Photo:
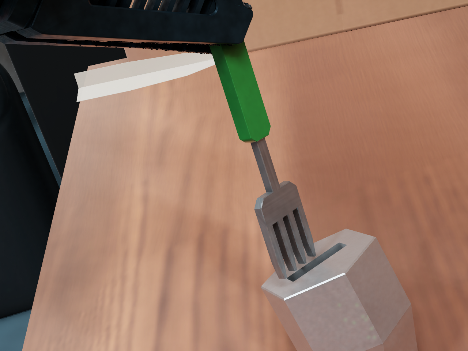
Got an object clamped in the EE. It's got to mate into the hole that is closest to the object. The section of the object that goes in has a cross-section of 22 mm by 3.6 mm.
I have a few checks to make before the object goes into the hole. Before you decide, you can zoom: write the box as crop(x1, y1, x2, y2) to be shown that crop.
crop(150, 61, 440, 351)
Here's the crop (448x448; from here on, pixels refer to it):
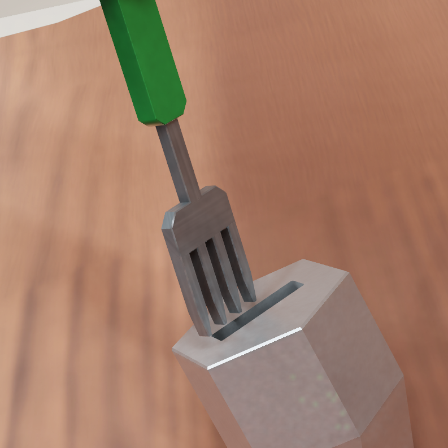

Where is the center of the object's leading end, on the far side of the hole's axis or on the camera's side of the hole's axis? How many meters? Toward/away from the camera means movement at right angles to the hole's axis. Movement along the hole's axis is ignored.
0.0031 m to the camera's side

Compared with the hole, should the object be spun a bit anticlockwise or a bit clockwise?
clockwise

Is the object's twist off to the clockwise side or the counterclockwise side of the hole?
counterclockwise

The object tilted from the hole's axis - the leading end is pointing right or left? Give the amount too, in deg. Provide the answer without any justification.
11° left

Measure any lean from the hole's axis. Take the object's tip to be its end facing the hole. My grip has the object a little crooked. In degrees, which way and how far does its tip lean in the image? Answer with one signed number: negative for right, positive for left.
11°
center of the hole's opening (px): (257, 310)
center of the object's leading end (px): (228, 318)
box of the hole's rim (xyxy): [210, 280, 304, 341]
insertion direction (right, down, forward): [0.48, 0.85, 0.22]
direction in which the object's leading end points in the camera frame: [0.30, 0.92, 0.24]
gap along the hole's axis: 0.0029 m
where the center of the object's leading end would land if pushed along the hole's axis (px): (234, 328)
